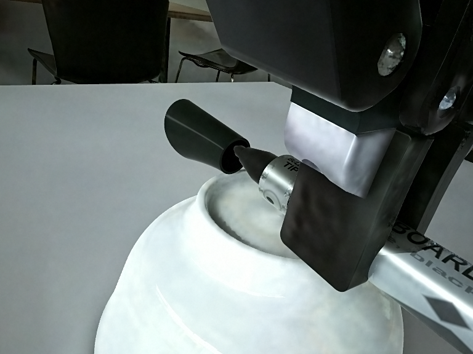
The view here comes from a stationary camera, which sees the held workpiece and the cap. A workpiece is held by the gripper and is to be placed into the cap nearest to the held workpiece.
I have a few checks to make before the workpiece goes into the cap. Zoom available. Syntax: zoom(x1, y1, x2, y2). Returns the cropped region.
zoom(180, 90, 310, 220)
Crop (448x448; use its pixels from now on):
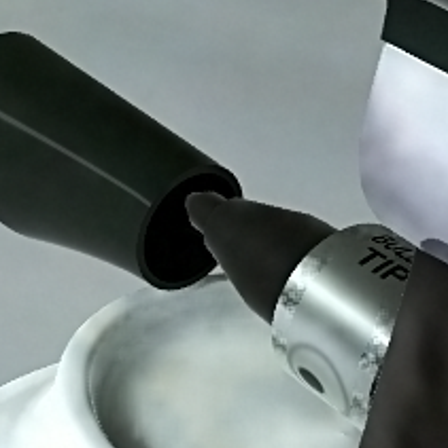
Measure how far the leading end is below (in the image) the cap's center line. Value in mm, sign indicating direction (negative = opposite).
-2.5
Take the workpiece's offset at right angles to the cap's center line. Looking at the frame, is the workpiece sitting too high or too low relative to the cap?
Too high
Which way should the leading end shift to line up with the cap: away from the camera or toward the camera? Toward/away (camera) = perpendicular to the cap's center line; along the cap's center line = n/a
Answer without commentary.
away
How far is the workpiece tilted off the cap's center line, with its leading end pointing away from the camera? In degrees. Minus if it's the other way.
6
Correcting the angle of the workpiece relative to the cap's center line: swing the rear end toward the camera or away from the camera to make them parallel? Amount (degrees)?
away, 6°
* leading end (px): (189, 199)
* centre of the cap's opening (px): (191, 228)
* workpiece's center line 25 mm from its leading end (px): (351, 310)
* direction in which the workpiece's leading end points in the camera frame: [-0.56, -0.44, 0.70]
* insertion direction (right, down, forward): [-0.64, -0.45, 0.62]
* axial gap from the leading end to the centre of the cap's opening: 7.0 mm
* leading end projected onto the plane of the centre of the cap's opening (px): (146, 172)
